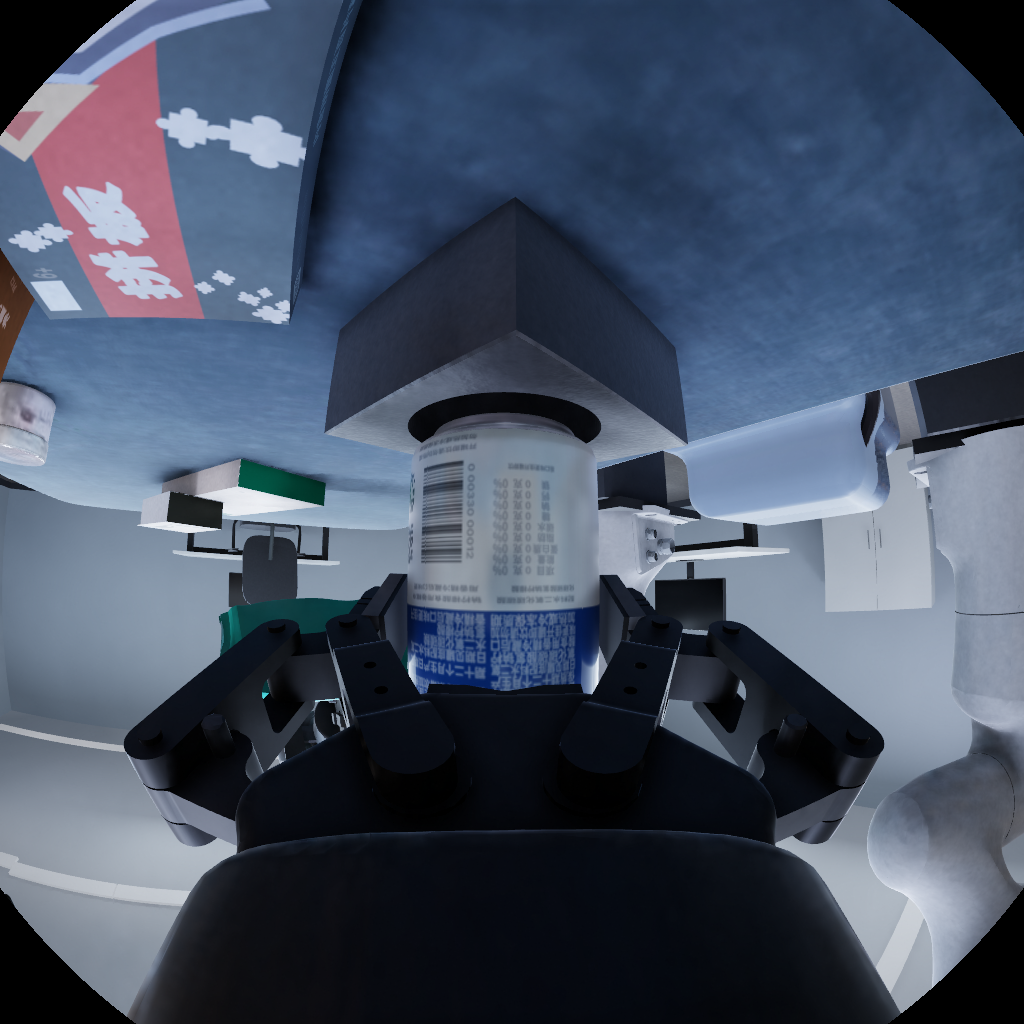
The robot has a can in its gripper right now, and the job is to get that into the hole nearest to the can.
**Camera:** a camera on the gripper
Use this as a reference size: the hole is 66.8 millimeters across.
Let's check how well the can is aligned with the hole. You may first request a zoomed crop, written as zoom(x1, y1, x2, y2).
zoom(220, 300, 700, 780)
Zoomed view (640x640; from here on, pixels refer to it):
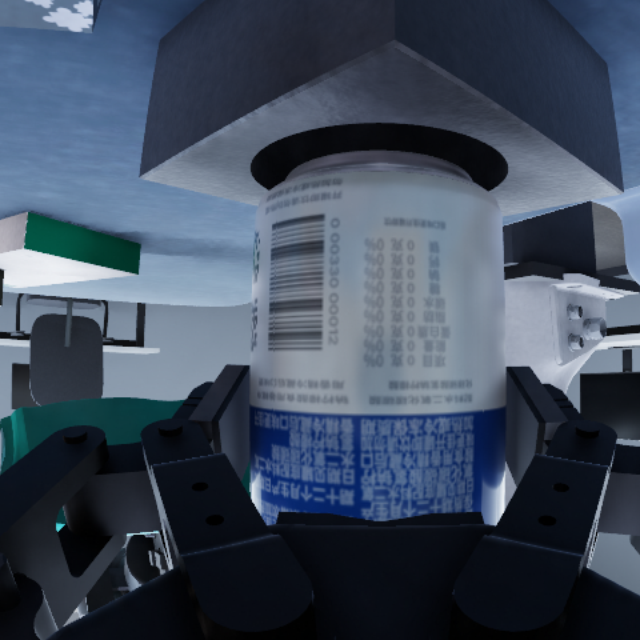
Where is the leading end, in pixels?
[378, 182]
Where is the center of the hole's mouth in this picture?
[379, 175]
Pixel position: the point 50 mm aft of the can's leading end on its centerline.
[378, 374]
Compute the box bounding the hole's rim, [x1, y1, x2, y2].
[251, 123, 508, 210]
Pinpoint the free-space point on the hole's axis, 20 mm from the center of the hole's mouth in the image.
[379, 250]
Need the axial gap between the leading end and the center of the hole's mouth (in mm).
1.0 mm
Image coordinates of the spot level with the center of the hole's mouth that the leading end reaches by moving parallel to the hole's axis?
[378, 179]
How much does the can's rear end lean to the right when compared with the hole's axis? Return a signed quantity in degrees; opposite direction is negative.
0
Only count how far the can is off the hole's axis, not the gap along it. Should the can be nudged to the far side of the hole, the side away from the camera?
No
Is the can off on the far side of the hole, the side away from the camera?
Yes
